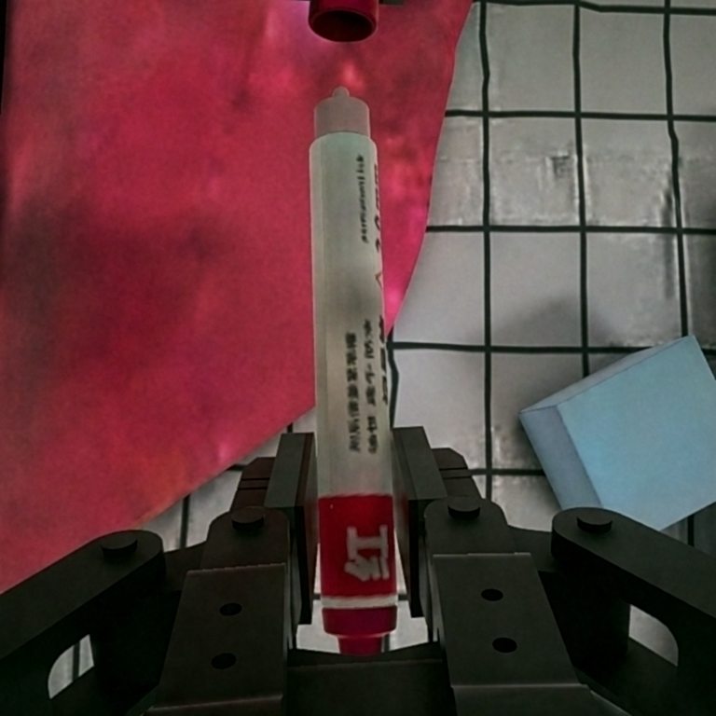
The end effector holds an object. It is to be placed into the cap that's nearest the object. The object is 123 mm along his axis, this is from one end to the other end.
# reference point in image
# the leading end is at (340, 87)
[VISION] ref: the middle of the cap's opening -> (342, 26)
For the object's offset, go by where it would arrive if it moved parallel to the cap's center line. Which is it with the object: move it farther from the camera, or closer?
Move it farther from the camera, 2 mm.
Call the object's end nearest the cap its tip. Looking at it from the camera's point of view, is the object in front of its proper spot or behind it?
front
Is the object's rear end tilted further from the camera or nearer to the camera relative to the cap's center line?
nearer
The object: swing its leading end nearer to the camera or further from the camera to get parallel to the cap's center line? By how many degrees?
nearer, 8°
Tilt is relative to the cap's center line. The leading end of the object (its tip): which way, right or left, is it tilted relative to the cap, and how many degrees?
Left, 5°
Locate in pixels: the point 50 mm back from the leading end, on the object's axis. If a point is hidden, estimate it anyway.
(348, 295)
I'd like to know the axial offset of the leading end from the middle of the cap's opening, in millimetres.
16 mm
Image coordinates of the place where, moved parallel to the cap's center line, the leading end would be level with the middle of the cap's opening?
(344, 21)
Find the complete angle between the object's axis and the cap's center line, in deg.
10°
